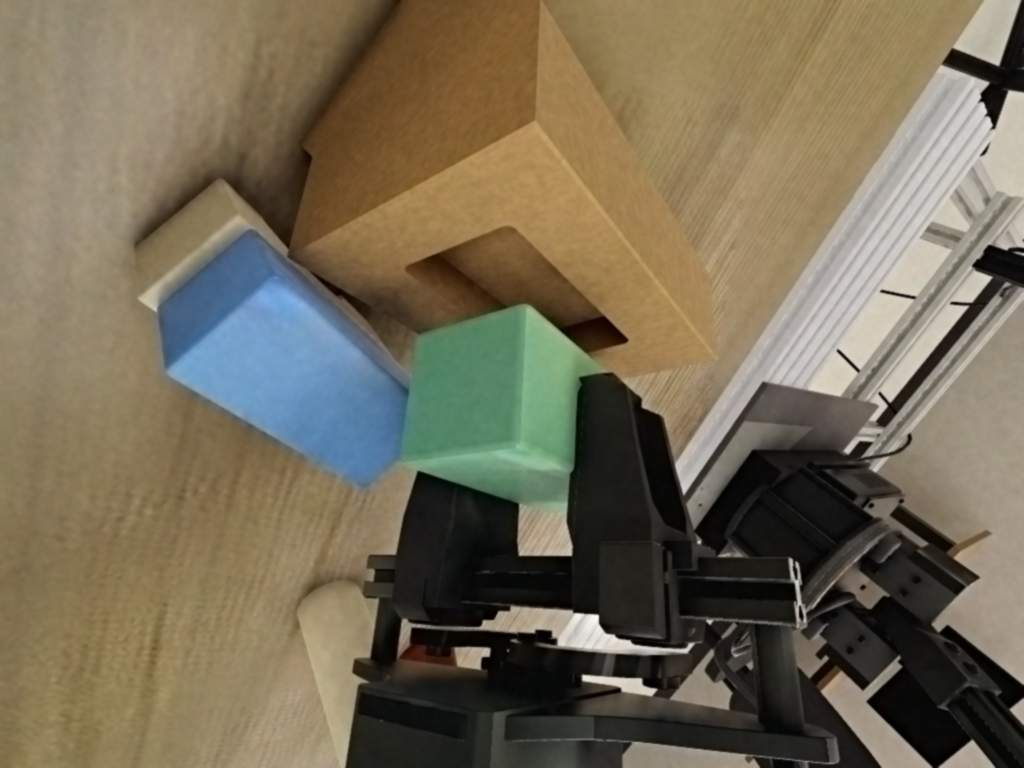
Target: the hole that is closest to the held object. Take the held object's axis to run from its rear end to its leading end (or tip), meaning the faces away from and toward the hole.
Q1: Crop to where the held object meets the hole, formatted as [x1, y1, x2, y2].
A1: [330, 190, 720, 580]
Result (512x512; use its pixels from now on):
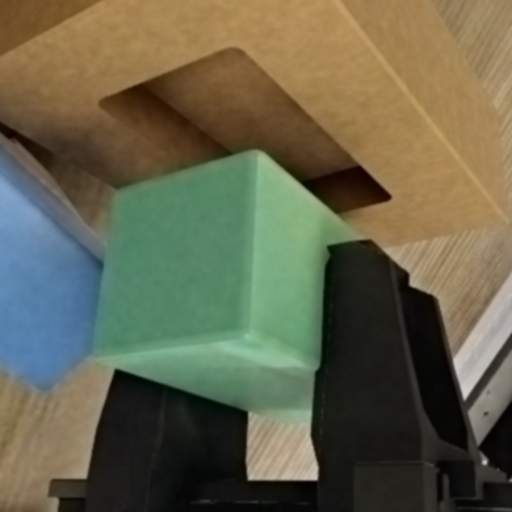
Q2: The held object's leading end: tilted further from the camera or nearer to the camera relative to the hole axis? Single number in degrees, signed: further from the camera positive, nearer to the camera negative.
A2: 0
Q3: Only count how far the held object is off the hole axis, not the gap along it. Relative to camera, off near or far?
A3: Far
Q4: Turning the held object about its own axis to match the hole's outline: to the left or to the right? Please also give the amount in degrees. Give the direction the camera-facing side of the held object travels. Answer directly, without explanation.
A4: 1 deg left
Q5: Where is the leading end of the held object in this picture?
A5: (275, 234)
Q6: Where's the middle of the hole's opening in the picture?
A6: (259, 156)
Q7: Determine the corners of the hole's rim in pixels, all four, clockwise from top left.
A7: (93, 103), (234, 41), (396, 199), (276, 228)
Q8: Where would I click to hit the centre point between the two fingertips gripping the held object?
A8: (284, 273)
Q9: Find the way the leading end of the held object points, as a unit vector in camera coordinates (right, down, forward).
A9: [0.05, -0.92, 0.39]
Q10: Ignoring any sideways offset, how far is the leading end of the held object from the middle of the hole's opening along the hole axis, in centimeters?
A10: 1.54 cm
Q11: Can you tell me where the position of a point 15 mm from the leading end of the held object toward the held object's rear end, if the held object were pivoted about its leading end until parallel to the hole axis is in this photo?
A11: (273, 310)
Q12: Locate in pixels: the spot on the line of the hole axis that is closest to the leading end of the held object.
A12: (256, 228)
